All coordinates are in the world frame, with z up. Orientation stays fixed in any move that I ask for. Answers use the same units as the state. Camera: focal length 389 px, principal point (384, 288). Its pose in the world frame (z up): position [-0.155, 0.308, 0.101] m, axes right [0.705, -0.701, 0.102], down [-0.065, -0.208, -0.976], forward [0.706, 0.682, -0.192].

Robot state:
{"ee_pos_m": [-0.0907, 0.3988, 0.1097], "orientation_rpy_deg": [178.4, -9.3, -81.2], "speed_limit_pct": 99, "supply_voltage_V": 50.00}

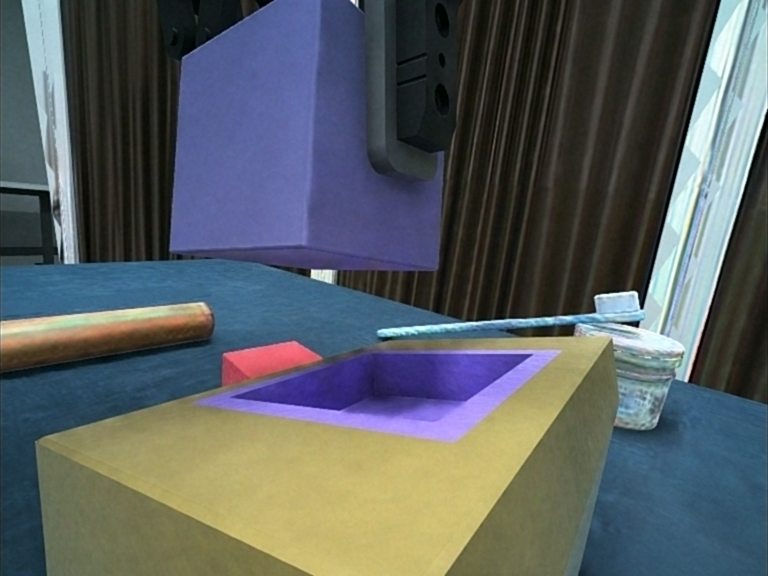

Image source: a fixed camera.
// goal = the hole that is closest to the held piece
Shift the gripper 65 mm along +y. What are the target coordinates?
[-0.0907, 0.4638, 0.1097]
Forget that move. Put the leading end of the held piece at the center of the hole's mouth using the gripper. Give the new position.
[-0.0872, 0.3691, 0.0884]
